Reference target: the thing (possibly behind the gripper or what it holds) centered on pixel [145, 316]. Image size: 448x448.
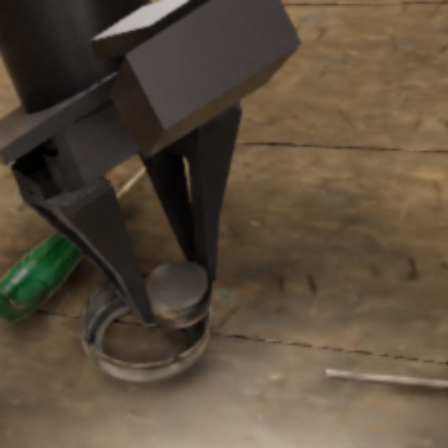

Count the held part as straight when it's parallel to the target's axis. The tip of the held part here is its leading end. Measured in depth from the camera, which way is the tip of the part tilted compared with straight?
Away from the camera

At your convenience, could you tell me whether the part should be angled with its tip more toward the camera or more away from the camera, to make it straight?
Toward

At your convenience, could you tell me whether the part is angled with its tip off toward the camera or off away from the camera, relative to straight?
Away

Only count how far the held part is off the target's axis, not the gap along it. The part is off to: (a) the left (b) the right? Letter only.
b

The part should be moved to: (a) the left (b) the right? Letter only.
a

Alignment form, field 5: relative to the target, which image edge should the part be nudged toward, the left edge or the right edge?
Left edge

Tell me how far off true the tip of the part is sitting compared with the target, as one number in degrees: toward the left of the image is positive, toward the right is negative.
-7°

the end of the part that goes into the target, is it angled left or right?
right

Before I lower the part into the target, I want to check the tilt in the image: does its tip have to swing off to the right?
No
